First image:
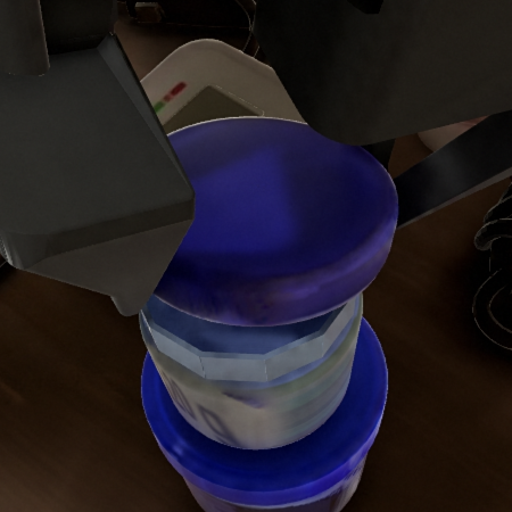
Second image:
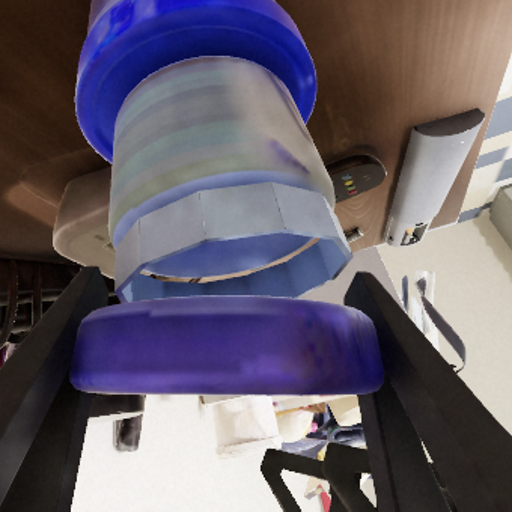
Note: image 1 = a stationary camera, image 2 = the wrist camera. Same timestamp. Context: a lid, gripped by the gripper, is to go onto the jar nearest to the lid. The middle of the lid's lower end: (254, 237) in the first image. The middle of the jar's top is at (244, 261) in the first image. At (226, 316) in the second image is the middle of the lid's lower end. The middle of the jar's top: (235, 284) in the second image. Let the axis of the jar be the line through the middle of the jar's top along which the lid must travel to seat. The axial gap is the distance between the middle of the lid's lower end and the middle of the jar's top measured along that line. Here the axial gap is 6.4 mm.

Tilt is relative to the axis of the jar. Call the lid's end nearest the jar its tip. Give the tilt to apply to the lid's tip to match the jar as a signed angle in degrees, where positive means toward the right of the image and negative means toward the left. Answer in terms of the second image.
-10°

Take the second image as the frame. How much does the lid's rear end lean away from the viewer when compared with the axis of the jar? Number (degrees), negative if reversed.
+6

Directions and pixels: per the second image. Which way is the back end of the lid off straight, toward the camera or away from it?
Away from the camera, by 6°.
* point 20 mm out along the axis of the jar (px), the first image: (236, 198)
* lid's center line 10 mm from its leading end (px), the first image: (256, 199)
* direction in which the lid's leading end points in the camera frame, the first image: [-0.05, 0.61, 0.79]
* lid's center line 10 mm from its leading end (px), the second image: (227, 370)
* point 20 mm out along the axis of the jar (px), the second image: (255, 387)
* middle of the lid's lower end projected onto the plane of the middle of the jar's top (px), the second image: (221, 286)
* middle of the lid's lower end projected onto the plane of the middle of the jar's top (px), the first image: (256, 255)
